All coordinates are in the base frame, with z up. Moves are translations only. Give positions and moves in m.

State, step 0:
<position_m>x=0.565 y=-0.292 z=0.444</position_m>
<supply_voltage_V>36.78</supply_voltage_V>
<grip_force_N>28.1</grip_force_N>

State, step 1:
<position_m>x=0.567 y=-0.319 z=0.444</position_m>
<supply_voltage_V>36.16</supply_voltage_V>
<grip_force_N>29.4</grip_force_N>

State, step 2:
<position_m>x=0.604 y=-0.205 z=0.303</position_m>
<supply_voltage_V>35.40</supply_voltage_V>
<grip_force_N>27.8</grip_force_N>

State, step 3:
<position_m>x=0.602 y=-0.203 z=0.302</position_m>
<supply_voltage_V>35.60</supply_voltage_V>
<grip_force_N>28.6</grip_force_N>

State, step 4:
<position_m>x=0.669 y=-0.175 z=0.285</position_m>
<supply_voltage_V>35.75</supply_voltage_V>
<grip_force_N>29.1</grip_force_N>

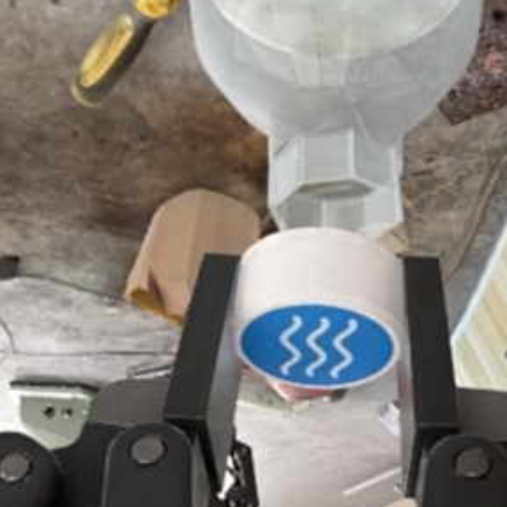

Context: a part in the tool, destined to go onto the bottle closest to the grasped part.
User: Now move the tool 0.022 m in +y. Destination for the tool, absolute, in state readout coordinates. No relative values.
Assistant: x=0.669 y=-0.153 z=0.285

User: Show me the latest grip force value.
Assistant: 29.1 N

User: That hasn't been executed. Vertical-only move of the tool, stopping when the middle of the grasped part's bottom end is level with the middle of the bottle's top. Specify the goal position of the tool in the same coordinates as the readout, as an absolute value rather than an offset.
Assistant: x=0.669 y=-0.175 z=0.272

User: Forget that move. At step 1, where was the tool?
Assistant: x=0.567 y=-0.319 z=0.444
